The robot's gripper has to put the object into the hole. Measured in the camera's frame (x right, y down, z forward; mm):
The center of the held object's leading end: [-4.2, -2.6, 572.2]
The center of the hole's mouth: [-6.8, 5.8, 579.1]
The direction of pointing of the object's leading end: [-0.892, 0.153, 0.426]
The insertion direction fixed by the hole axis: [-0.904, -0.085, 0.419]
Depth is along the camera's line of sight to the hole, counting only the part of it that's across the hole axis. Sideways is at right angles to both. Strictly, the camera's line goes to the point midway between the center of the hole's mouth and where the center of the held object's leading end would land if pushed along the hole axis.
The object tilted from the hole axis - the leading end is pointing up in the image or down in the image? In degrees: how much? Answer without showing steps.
Down, 14°
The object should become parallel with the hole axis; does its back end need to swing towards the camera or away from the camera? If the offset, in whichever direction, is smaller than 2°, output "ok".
ok
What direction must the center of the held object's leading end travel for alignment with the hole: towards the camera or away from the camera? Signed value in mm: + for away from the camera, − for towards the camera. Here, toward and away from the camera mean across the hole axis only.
6
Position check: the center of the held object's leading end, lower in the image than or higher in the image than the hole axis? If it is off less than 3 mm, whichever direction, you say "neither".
Higher
